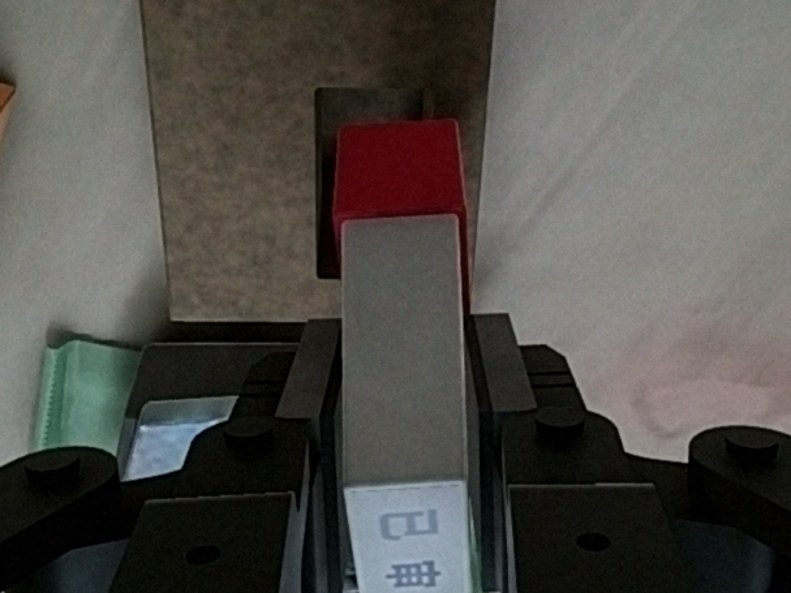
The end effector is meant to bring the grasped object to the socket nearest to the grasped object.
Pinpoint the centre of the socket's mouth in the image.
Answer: (372, 189)

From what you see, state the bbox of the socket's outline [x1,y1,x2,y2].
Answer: [314, 87, 435, 280]

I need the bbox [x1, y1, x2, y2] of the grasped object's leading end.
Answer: [337, 117, 464, 307]

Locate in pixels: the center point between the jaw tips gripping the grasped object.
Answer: (410, 399)

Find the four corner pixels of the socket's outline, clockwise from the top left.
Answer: (314, 87), (435, 89), (424, 280), (316, 279)

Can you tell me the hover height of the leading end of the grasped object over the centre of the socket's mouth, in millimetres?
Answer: 16 mm

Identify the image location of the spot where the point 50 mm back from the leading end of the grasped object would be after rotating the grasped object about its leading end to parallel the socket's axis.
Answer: (417, 446)

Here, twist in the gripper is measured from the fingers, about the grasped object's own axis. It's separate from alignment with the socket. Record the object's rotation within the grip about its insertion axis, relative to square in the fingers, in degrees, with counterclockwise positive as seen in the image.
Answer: +2°

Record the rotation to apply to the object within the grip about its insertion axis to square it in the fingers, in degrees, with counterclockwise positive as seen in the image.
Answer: -2°

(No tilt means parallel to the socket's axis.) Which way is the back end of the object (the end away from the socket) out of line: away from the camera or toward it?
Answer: Away from the camera

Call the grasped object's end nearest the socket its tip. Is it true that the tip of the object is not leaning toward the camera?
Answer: No

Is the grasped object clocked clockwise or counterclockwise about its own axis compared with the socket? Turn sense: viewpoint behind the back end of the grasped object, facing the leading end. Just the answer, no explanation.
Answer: Counterclockwise

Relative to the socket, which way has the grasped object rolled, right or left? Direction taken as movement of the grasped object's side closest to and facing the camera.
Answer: Left

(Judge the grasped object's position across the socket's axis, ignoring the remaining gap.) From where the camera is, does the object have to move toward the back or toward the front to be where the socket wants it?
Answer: back

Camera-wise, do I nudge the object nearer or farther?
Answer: farther

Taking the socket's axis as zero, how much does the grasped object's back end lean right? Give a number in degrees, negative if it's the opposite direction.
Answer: -1

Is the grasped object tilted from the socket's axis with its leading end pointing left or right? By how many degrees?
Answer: Right, 1°
